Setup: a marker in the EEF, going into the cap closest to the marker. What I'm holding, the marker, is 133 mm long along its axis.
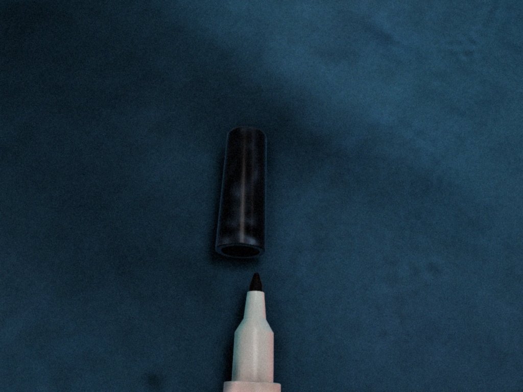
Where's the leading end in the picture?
[256, 273]
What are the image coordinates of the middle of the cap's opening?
[240, 251]
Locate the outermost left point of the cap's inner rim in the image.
[221, 250]
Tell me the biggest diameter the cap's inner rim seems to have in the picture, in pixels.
38
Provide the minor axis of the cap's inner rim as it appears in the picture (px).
11
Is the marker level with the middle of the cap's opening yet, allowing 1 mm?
No
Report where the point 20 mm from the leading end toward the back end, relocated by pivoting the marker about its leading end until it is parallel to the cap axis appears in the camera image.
[253, 339]
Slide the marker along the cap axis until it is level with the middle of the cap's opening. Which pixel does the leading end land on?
[257, 248]
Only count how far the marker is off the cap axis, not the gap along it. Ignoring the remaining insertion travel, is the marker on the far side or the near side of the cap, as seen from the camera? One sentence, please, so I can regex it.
It is on the near side.
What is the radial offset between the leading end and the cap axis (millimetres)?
7
